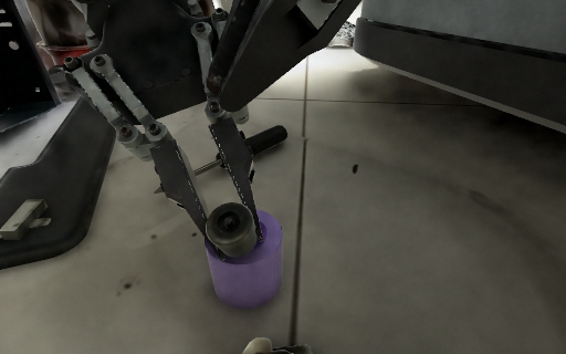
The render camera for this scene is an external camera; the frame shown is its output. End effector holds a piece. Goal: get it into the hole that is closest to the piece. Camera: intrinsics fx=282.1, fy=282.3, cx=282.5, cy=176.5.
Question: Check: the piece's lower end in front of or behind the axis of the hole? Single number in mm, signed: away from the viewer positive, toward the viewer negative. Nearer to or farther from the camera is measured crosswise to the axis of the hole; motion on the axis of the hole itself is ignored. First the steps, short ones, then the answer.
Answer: Lower end at (239, 240), hole at (243, 233)
Gap along the axis ≈ 3.1 mm
Pushed straight in, it lands at (239, 244)
Its miss has a component of 10.4 px toward the viewer
Scale that way ≈ 1.51 px/mm
Offset = 10.4 / 1.51 = 6.9 mm
Answer: -6.9
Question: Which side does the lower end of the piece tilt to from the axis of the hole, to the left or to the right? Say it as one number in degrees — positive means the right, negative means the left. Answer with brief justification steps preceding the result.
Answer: Lower end at (239, 240)
20 mm back along its center line: (227, 220)
If it were straight, that would be at (235, 207)
The difference has a component of 8.7 px to the left
At about 2.4 px/mm, that's 8.7 / 2.4 = 3.6 mm
Its rear end leans asin(3.6 / 20) = 10° that way, so its lower end points to the right
Answer: 10
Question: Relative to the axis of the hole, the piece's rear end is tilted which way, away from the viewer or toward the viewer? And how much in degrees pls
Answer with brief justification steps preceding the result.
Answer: Lower end at (239, 240)
20 mm back along its center line: (227, 220)
If it were straight, that would be at (235, 207)
The difference has a component of 9.4 px toward the viewer
At about 1.57 px/mm, that's 9.4 / 1.57 = 6.0 mm
Its rear end leans asin(6.0 / 20) = 17° that way, so its lower end points away from the viewer
Answer: toward, 17°
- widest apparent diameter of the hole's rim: 47 px
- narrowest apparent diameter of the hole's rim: 34 px
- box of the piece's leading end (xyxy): [220, 223, 257, 258]
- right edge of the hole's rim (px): (266, 230)
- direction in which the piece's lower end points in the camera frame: [0.11, 0.58, 0.80]
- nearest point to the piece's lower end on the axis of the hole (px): (243, 229)
